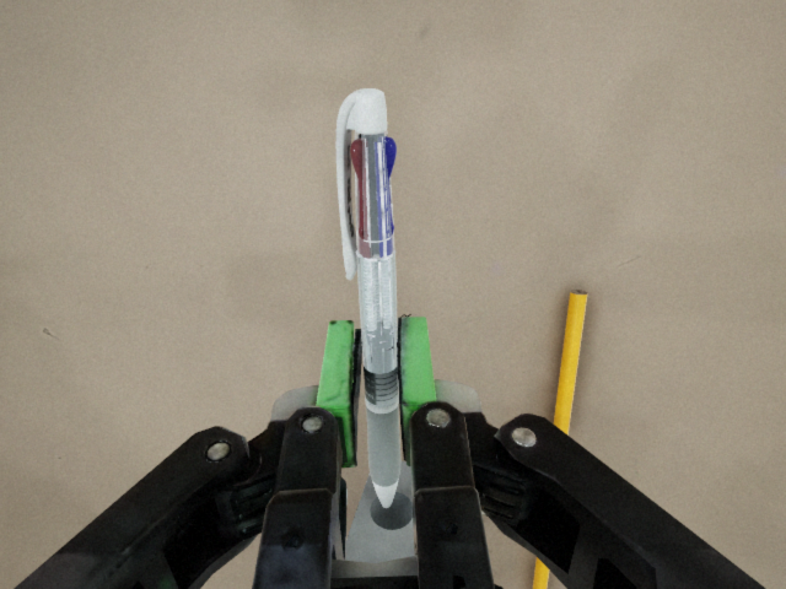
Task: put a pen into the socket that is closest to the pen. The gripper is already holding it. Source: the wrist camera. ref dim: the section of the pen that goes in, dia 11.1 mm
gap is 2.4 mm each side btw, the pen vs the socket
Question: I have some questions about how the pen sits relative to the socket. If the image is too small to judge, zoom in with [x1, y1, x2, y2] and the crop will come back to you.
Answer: [310, 420, 450, 560]
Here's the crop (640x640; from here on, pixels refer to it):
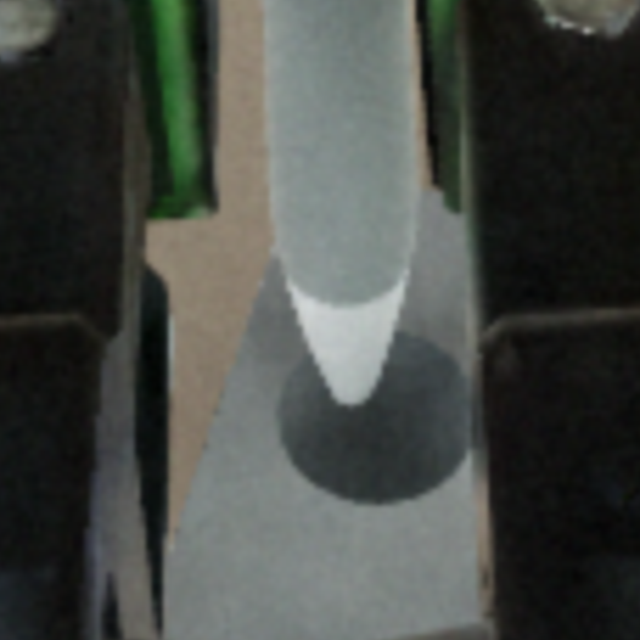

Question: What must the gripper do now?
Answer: Shift the pen 2.0 mm right. Then slide it straight in.

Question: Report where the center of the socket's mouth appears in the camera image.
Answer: (377, 413)

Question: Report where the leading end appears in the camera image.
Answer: (351, 388)

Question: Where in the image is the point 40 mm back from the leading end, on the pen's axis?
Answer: (337, 27)

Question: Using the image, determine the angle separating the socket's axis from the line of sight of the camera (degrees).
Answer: 36.0°

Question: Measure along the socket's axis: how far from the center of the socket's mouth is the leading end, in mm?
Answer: 1.0 mm

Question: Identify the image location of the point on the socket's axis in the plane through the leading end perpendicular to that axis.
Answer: (377, 405)

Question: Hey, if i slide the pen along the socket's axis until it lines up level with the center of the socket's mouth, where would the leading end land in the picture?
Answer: (352, 396)
